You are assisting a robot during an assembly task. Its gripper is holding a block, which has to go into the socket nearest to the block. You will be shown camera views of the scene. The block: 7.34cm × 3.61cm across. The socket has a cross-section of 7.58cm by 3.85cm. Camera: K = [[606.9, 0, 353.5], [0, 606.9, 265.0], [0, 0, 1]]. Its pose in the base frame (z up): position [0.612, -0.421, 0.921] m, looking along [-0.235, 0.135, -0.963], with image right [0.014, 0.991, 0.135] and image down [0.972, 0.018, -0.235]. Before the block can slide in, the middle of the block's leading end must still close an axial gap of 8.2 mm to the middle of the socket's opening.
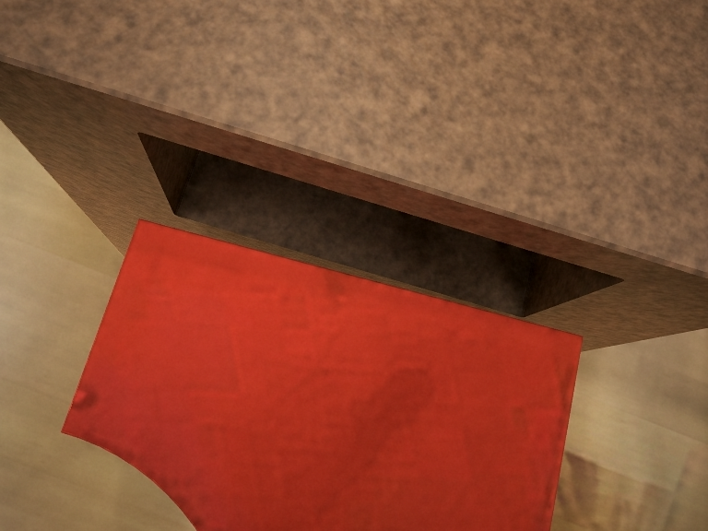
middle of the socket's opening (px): (367, 242)
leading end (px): (354, 296)
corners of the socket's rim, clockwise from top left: (136, 130), (626, 280), (522, 317), (174, 215)
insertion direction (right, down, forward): [0.25, -0.93, 0.26]
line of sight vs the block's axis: 79.2 degrees
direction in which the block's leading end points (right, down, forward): [0.25, -0.94, 0.24]
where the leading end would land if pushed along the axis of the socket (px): (365, 256)

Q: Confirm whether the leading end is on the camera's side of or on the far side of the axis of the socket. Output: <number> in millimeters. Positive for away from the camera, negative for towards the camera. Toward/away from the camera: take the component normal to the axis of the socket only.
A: 8.4

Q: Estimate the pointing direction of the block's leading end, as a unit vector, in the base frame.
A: [-0.96, 0.27, 0.03]

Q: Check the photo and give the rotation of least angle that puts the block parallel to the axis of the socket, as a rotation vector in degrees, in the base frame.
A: [0, -2, 0]

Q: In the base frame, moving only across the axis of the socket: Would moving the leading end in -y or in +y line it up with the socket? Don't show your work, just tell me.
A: -y

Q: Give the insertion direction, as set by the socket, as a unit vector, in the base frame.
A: [-0.96, 0.27, 0.00]

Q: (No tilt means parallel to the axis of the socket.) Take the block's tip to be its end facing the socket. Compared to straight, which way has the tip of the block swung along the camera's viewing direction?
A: Toward the camera

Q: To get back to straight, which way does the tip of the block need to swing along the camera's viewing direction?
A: Away from the camera

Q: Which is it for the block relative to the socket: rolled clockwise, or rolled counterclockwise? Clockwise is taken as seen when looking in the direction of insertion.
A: counterclockwise

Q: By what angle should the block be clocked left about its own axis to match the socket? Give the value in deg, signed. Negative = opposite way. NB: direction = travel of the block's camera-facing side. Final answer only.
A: -5.7
